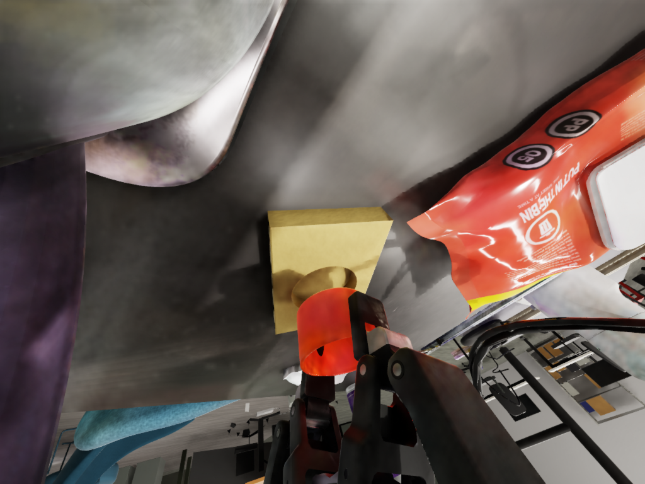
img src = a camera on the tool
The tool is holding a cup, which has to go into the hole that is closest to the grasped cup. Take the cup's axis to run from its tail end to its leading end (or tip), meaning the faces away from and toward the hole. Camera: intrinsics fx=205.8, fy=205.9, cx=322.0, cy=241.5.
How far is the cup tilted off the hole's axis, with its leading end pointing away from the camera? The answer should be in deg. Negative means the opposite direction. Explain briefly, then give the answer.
If it were straight, the cup would be seen about 60° from end-on
It's seen about 58° from end-on
Its tail end leans 60 - 58 = 2° closer to the camera, so its leading end points farther from the camera
Answer: 2
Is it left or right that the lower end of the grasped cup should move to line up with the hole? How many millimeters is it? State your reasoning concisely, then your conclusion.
Leading end at (331,308), hole at (325,290)
Gap along the axis ≈ 16.2 mm
Pushed straight in, it lands at (325,290)
Its miss has a component of 0.4 px right
Scale that way ≈ 1.29 px/mm
Offset = 0.4 / 1.29 = 0.3 mm
Answer: Left, 0.3 mm
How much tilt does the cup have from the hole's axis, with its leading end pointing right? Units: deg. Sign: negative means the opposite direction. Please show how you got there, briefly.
Leading end at (331,308)
30 mm back along its center line: (342,351)
If it were straight, that would be at (346,350)
The difference has a component of 3.6 px left
At about 1.64 px/mm, that's 3.6 / 1.64 = 2.2 mm
Its tail end leans asin(2.2 / 30) = 4° that way, so its leading end points right
Answer: 4
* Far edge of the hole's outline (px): (331,307)
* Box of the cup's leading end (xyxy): [297, 285, 364, 327]
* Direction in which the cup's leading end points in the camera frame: [-0.19, -0.62, 0.76]
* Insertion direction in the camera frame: [-0.26, -0.62, 0.74]
